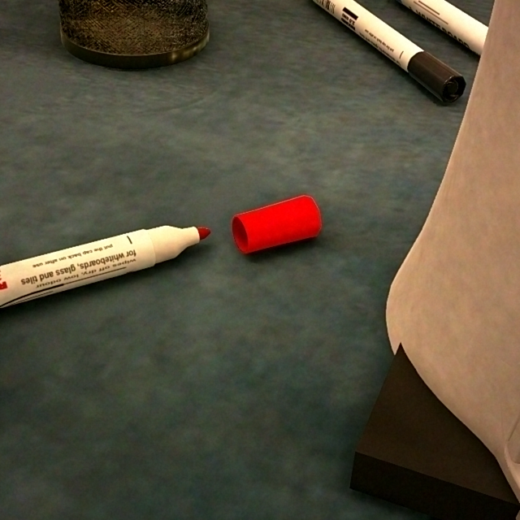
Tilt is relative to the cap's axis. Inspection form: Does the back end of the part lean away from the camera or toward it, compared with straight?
The back end leans 2° toward the camera.
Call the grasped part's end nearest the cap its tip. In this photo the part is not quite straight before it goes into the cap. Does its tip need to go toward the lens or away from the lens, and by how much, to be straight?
Toward the lens, 2°
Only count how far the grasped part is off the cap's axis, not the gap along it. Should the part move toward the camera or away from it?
toward
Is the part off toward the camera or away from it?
away
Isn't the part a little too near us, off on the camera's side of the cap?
No
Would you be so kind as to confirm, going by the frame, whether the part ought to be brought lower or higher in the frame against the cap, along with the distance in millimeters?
Lower, 4 mm
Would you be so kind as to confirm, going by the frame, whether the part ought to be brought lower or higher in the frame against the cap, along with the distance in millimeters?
Lower, 4 mm
